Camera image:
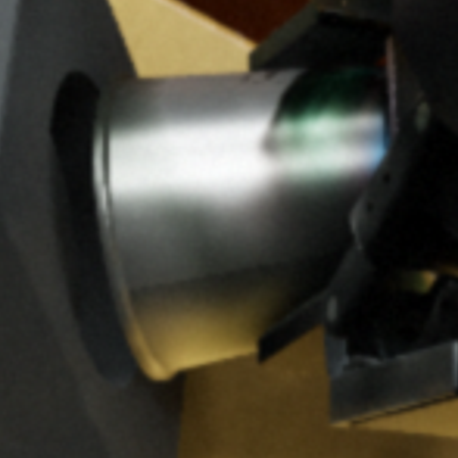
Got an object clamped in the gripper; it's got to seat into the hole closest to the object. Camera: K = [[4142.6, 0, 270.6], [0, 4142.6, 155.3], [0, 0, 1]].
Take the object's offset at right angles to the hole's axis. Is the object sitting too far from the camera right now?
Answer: Yes
